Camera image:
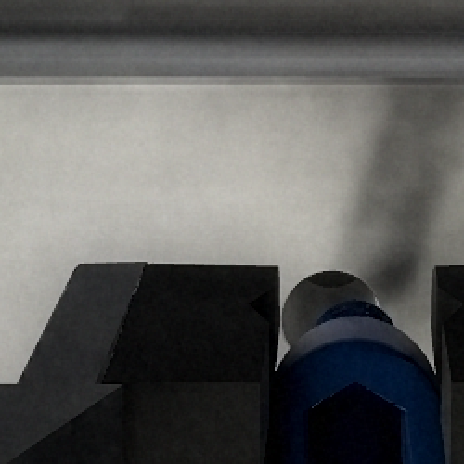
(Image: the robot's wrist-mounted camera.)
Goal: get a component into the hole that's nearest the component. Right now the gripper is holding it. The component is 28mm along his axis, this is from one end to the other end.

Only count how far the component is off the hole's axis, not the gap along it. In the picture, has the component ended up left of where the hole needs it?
No
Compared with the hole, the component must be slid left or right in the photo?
Left
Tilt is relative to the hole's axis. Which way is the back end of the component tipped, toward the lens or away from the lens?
Toward the lens
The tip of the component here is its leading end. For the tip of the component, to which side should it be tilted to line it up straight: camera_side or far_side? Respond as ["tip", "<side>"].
["tip", "camera_side"]
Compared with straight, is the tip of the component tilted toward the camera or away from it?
The tip is tilted 19° away from the camera.
